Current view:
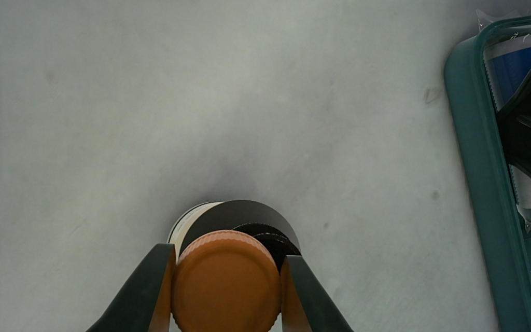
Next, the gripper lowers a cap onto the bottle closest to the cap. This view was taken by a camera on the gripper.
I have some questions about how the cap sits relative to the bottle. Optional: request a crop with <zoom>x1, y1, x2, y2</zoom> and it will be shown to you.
<zoom>110, 62, 380, 332</zoom>
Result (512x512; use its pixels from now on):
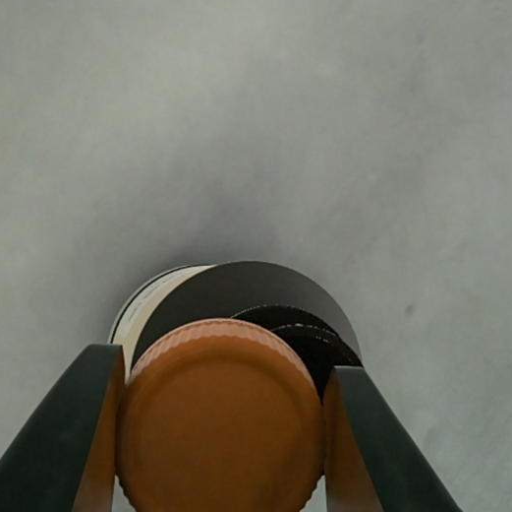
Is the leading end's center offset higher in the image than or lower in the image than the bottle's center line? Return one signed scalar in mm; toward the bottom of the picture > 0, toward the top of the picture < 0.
1.1
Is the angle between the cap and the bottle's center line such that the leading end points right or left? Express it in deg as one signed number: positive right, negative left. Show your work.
Leading end at x=219, y=418
10 mm back along its center line: x=220, y=433
If it were straight, that would be at x=233, y=427
The difference has a component of 12.8 px left
At about 7.21 px/mm, that's 12.8 / 7.21 = 1.8 mm
Its rear end leans asin(1.8 / 10) = 10° that way, so its leading end points right
Answer: 10
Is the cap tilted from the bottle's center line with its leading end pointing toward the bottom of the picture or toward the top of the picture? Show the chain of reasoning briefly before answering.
Leading end at x=219, y=418
10 mm back along its center line: x=220, y=433
If it were straight, that would be at x=233, y=427
The difference has a component of 5.3 px toward the bottom of the picture
At about 7.45 px/mm, that's 5.3 / 7.45 = 0.7 mm
Its rear end leans asin(0.7 / 10) = 4° that way, so its leading end points toward the top of the picture
Answer: Up
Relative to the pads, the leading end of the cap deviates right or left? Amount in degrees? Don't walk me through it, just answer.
0°
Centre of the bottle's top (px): x=299, y=403
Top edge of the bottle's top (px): x=299, y=324
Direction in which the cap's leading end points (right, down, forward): [-0.08, 0.01, 1.00]
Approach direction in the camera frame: [-0.26, 0.08, 0.96]
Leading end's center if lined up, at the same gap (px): x=307, y=407
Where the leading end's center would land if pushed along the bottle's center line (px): x=213, y=413
